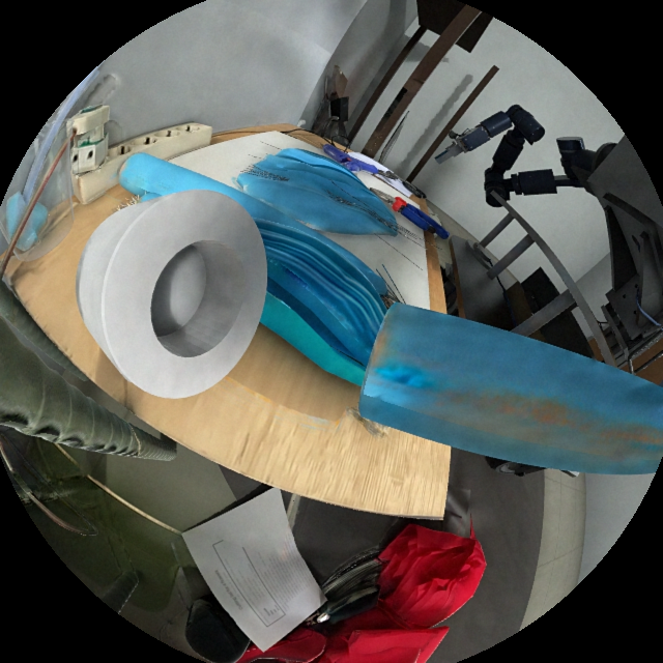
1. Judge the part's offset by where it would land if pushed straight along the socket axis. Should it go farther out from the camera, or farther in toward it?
Farther in toward the camera, 21.3 mm.
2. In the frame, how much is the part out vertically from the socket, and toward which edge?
1.4 mm, toward the bottom edge
